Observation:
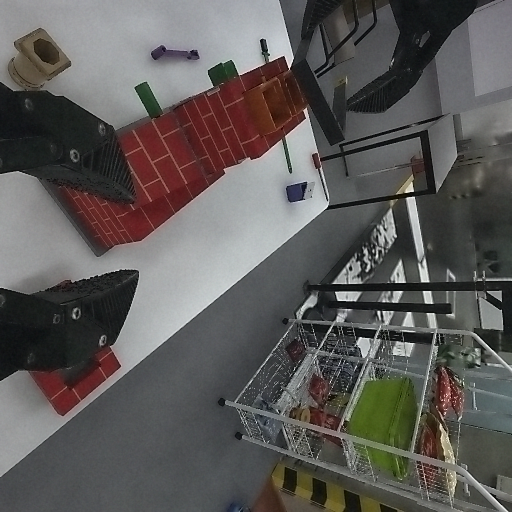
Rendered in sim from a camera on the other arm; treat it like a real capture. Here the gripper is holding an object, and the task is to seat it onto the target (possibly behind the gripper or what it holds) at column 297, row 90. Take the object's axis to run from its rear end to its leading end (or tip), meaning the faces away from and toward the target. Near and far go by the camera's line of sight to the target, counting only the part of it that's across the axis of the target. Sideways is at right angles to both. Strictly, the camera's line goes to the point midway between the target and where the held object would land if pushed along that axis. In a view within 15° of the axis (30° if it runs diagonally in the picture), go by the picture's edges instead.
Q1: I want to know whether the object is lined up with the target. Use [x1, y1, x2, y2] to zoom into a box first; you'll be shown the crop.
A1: [210, 0, 460, 250]
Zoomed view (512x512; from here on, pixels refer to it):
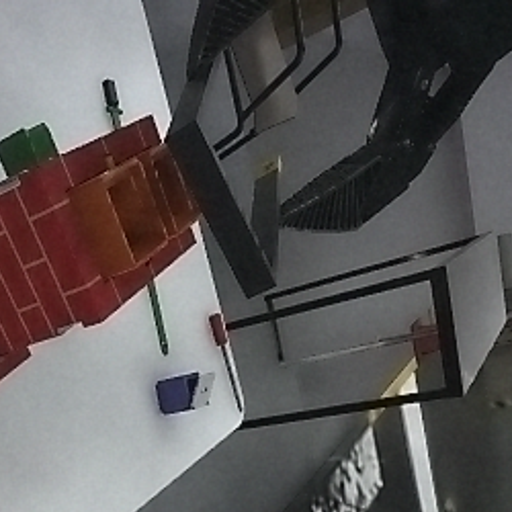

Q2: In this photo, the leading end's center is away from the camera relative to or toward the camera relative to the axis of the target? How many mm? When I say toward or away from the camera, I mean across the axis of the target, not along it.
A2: Can't tell exactly from this view: probably between 3 mm toward and 8 mm away. I'd look again from closer, or from another side.
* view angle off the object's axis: 78.6°
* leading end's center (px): (221, 159)
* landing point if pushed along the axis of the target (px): (177, 179)
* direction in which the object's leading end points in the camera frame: [-0.81, 0.26, 0.52]
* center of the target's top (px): (179, 184)

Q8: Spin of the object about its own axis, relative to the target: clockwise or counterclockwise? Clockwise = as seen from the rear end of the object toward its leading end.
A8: counterclockwise

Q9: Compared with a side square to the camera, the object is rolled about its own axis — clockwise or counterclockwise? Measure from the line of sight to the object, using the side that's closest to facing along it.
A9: counterclockwise
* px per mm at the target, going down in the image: 2.1

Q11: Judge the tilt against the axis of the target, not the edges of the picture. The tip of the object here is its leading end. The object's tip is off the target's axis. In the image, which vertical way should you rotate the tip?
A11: Up

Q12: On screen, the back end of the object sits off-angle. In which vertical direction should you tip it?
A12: Down

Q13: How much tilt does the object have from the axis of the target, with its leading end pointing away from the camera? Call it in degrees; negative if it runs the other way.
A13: -10.6

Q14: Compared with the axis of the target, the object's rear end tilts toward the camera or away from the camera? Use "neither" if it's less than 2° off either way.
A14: away
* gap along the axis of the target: 26 mm
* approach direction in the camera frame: [-0.79, 0.07, 0.62]
